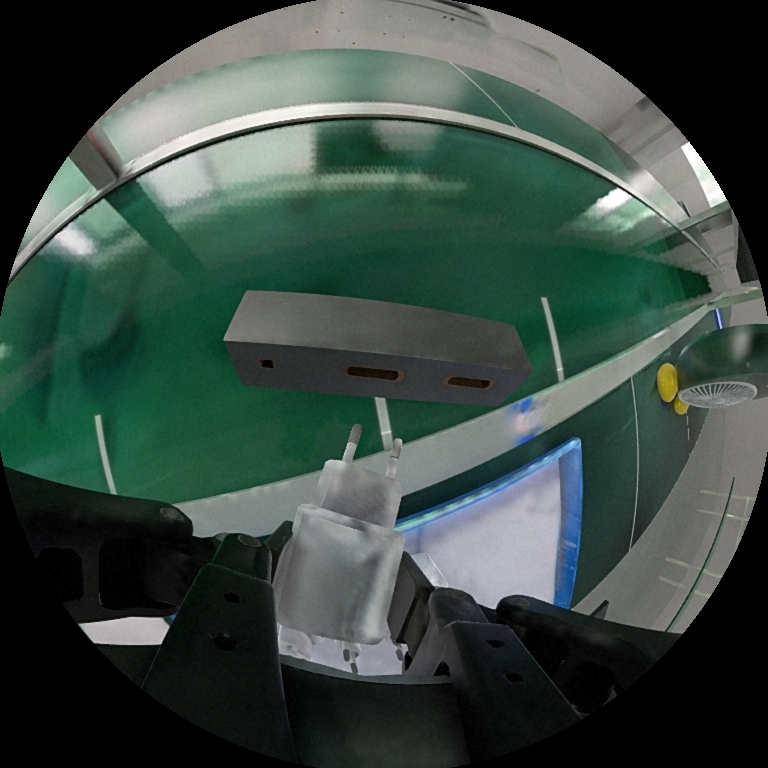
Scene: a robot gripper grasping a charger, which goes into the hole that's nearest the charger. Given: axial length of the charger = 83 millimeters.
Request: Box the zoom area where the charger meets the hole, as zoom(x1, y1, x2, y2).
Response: zoom(170, 260, 590, 680)
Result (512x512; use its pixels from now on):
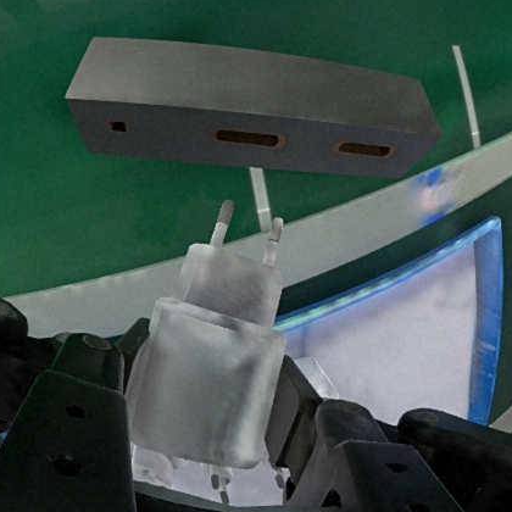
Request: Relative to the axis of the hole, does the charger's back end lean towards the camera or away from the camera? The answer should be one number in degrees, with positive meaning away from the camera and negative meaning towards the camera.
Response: -2
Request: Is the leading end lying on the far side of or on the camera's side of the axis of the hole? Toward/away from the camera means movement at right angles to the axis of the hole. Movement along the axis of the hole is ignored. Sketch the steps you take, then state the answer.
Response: Leading end at (254, 209), hole at (247, 137)
Gap along the axis ≈ 34.8 mm
Pushed straight in, it lands at (253, 129)
Its miss has a component of 8.8 px towards the camera
Scale that way ≈ 1.44 px/mm
Offset = 8.8 / 1.44 = 6.1 mm
Answer: camera's side
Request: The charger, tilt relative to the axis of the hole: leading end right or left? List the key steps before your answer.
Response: Leading end at (254, 209)
50 mm back along its center line: (213, 351)
If it were straight, that would be at (257, 357)
The difference has a component of 43.3 px left
At about 3.33 px/mm, that's 43.3 / 3.33 = 13.0 mm
Its back end leans asin(13.0 / 50) = 15° that way, so its leading end points right
Answer: right
